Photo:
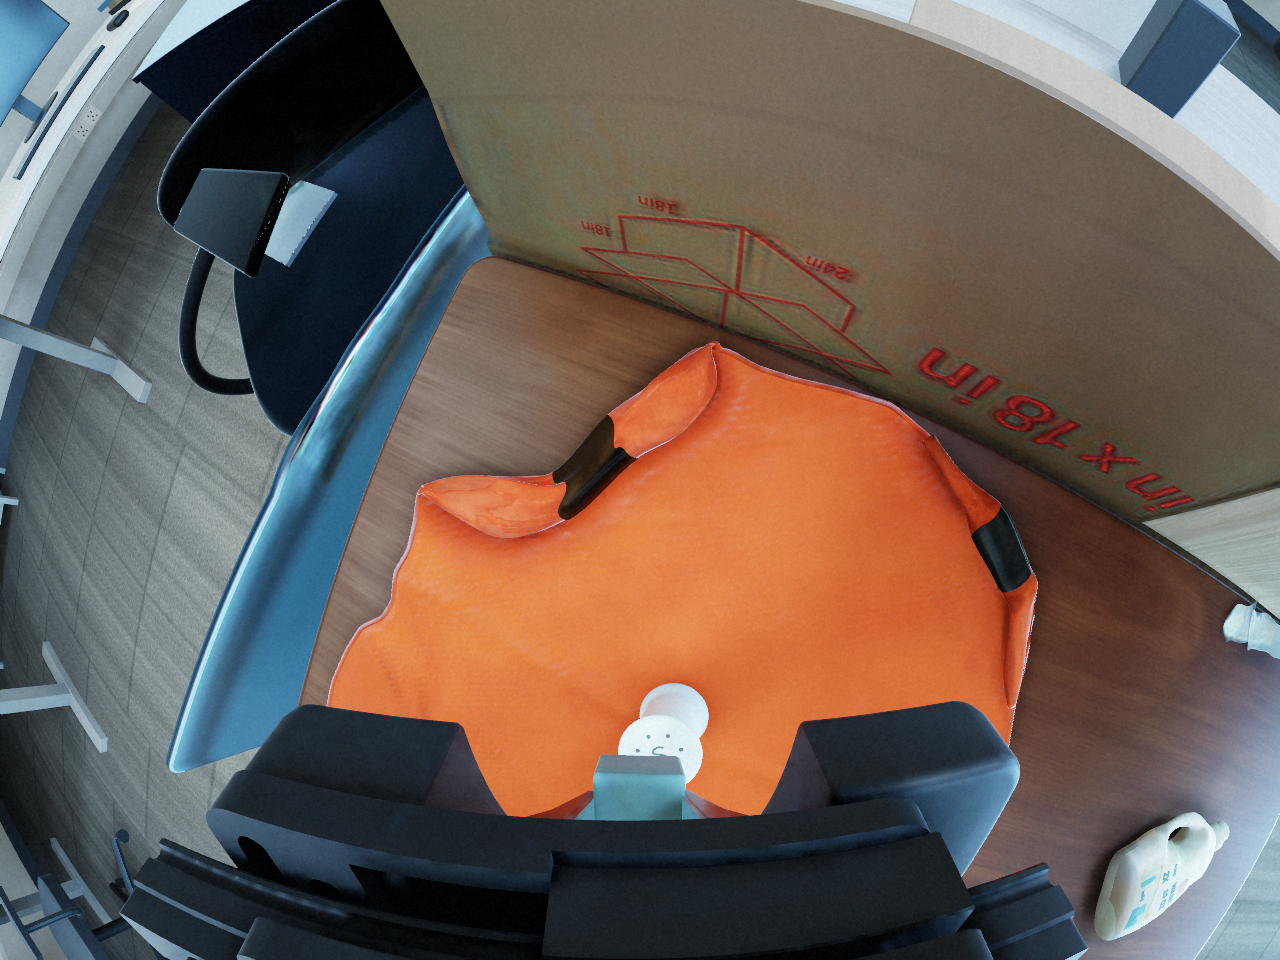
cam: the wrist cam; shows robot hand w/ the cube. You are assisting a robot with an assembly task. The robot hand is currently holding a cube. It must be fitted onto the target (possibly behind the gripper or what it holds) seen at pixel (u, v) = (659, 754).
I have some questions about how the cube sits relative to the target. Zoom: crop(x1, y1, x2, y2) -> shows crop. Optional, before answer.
crop(540, 680, 760, 900)
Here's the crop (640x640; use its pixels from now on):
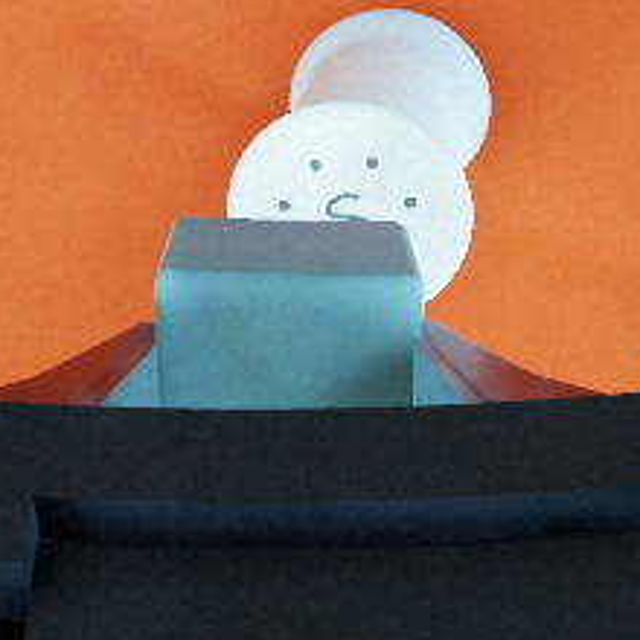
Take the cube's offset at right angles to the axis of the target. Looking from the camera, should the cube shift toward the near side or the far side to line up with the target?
Near side
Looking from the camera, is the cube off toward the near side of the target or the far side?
Far side
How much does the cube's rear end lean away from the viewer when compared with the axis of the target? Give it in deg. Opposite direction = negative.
-10
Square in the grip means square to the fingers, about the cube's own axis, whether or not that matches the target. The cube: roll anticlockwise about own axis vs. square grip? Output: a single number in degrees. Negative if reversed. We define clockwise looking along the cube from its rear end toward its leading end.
-2
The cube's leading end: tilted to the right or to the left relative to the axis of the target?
left
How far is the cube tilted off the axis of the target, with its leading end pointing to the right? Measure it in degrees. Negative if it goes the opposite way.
-6
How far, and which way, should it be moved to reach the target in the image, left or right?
2.1 mm right
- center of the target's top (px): (347, 217)
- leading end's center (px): (287, 321)
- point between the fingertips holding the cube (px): (273, 356)
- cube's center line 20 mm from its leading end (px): (287, 382)
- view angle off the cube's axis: 17 degrees
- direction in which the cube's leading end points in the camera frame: [0.00, 0.26, 0.97]
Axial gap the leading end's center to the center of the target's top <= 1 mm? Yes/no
no
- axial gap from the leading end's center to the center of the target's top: 27.5 mm
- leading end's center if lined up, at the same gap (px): (314, 308)
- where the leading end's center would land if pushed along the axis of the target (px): (324, 229)
